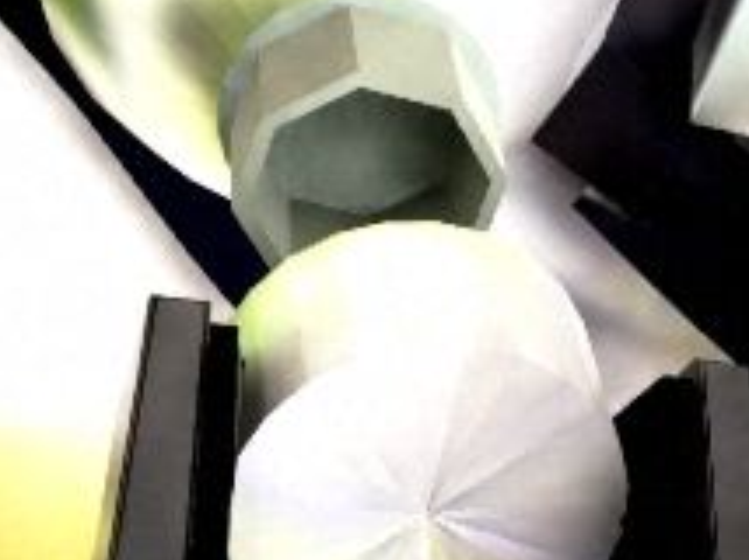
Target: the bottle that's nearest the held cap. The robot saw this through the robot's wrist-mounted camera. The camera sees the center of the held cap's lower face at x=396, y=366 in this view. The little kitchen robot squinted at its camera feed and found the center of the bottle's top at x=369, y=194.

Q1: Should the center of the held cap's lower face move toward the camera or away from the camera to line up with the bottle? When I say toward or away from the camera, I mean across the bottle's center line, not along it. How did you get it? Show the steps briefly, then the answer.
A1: Leading end at x=396, y=366, bottle at x=369, y=194
Gap along the axis ≈ 17.8 mm
Pushed straight on, it lands at x=380, y=237
Its miss has a component of 44.6 px away from the camera
Scale that way ≈ 10.04 px/mm
Offset = 44.6 / 10.04 = 4.4 mm
Answer: toward
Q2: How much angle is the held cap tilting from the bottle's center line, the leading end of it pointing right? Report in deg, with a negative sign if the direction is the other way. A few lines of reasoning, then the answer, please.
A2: Leading end at x=396, y=366
10 mm back along its center line: x=414, y=452
If it were straight, that would be at x=407, y=453
The difference has a component of 6.2 px right
At about 14.02 px/mm, that's 6.2 / 14.02 = 0.4 mm
Its back end leans asin(0.4 / 10) = 2° that way, so its leading end points left
Answer: -2
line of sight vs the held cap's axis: 38 degrees
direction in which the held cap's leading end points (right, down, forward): [-0.09, -0.39, 0.92]
